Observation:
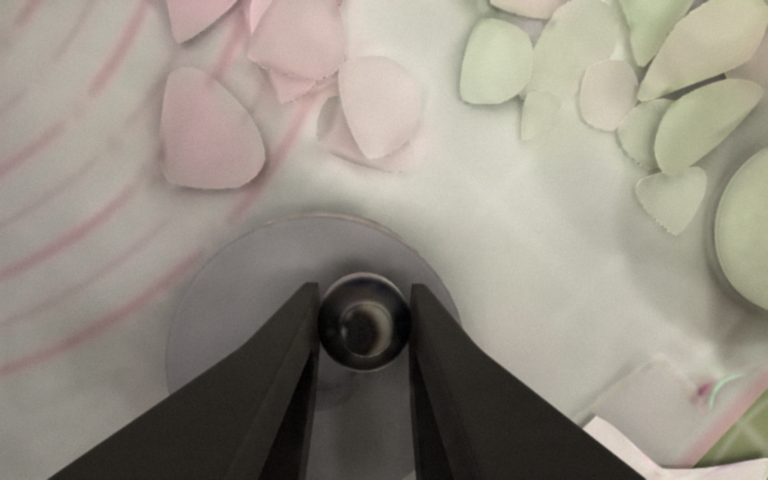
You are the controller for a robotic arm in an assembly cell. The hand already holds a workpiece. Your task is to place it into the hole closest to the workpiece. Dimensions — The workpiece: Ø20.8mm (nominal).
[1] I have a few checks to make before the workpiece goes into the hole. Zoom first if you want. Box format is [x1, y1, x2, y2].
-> [200, 170, 510, 480]
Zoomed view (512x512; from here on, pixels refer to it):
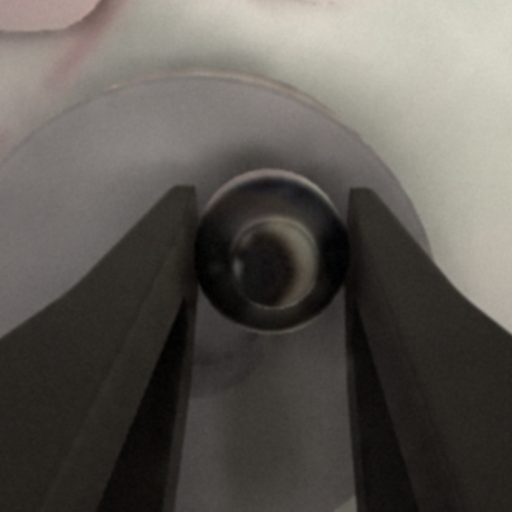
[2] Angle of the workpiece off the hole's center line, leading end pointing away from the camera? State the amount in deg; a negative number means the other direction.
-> 10
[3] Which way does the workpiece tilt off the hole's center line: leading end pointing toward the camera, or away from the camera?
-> Away
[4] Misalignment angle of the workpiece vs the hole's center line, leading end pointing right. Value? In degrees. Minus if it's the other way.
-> 1
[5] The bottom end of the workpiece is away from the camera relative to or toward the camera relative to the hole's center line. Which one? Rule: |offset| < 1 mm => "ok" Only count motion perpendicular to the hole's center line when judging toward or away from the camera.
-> Toward
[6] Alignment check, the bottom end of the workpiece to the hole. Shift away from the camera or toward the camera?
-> Away
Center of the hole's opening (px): x=195, y=323
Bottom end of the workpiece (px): x=269, y=242
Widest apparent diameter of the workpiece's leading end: 148 px
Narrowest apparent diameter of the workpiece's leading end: 145 px
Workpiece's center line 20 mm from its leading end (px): x=272, y=255
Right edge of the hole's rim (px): x=272, y=328
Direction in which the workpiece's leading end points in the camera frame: [-0.06, 0.07, 1.00]
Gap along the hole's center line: 4.2 mm
